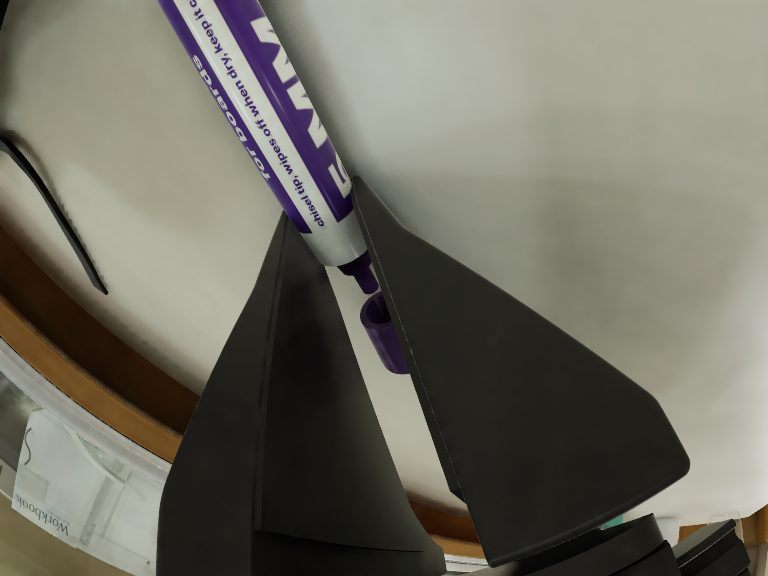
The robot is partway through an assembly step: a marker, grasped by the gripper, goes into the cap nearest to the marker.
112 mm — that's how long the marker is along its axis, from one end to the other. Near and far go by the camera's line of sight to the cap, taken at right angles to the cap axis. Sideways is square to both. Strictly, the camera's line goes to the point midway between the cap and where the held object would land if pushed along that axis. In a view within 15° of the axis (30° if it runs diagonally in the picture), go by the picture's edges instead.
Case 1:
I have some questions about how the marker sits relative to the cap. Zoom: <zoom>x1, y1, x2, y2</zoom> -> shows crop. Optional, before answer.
<zoom>280, 180, 450, 350</zoom>
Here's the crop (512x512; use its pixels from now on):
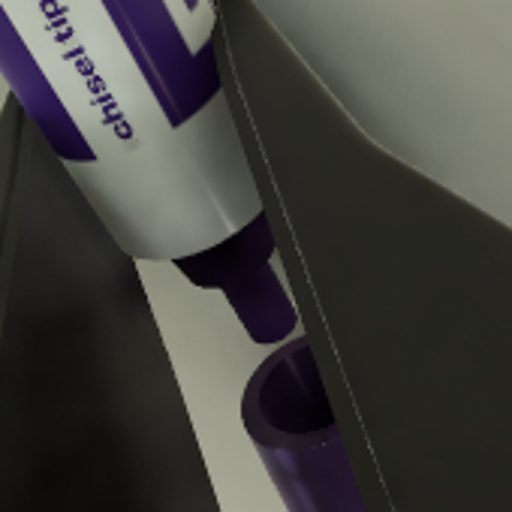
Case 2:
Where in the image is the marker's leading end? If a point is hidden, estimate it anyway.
[281, 337]
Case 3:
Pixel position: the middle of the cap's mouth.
[312, 386]
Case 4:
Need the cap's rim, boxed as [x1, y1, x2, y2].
[258, 342, 367, 433]
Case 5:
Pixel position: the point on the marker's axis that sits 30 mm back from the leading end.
[139, 92]
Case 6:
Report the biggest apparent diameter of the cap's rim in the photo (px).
116 px
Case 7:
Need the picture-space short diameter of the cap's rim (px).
81 px
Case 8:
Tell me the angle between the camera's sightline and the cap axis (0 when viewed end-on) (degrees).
46°
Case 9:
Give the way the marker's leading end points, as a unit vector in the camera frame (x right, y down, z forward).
[0.35, 0.64, 0.68]
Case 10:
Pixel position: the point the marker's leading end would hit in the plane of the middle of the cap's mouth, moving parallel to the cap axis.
[298, 368]
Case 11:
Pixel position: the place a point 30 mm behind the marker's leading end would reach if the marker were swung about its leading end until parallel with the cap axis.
[142, 86]
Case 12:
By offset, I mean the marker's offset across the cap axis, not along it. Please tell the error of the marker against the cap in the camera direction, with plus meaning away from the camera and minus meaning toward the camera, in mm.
+3 mm
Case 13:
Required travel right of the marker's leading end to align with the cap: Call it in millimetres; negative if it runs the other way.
0
